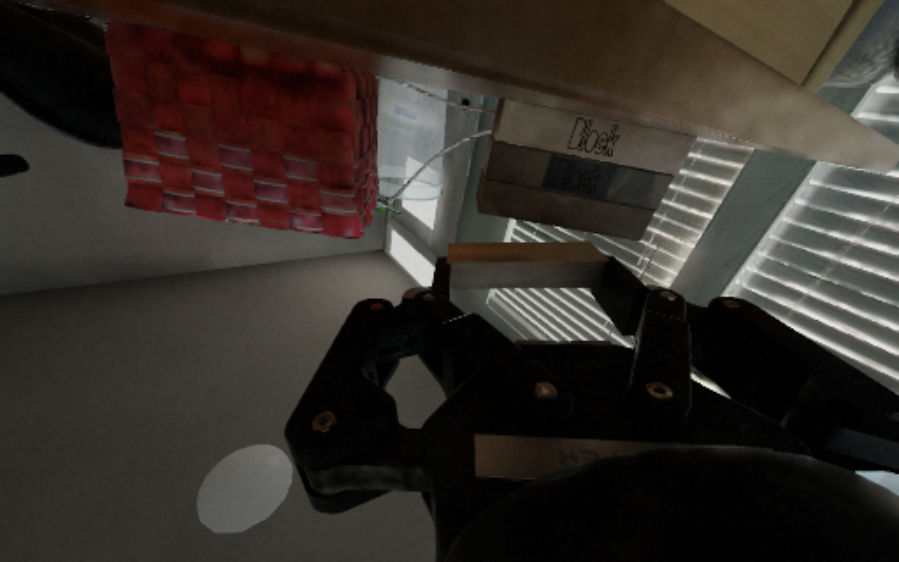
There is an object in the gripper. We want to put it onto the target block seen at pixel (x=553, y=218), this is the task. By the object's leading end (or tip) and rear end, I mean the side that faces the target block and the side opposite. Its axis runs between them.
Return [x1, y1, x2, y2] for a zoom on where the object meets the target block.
[330, 110, 670, 450]
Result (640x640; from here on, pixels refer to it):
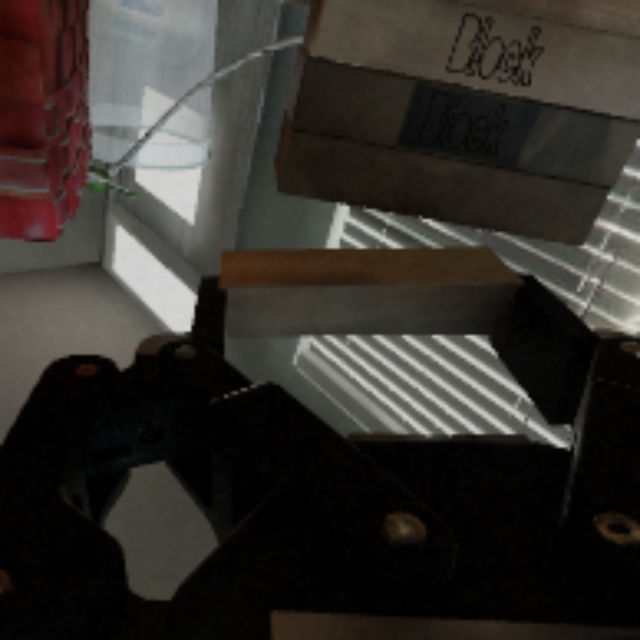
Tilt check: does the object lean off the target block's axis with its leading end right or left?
Left
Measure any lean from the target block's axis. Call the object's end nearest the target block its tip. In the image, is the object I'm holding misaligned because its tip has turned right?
No
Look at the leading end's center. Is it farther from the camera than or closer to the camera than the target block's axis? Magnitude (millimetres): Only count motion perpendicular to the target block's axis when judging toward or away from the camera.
Can't tell exactly from this view: somewhere between 17 mm closer and 4 mm closer. I'd look again from closer, or from another side.
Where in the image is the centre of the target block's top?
(419,203)
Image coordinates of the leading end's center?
(362,264)
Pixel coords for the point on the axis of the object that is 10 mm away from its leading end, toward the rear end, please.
(359,299)
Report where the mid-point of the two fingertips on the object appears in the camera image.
(354,295)
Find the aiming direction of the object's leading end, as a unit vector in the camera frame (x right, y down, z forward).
[-0.02, -0.88, -0.47]
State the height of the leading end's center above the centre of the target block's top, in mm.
18
